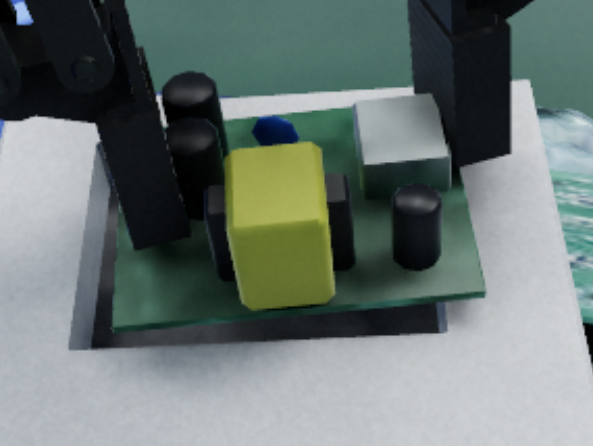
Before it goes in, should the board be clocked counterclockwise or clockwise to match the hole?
clockwise
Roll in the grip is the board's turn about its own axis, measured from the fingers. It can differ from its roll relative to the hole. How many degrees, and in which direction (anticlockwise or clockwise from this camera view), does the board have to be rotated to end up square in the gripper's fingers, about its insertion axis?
11°, anticlockwise
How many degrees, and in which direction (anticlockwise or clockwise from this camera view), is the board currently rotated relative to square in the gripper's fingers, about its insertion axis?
11°, clockwise
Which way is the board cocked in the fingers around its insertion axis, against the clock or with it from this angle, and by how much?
With the clock, 11°
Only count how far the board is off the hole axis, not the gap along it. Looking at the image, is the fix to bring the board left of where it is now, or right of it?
The fix is to bring it left.
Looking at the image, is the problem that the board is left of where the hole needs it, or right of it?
It's right of it.
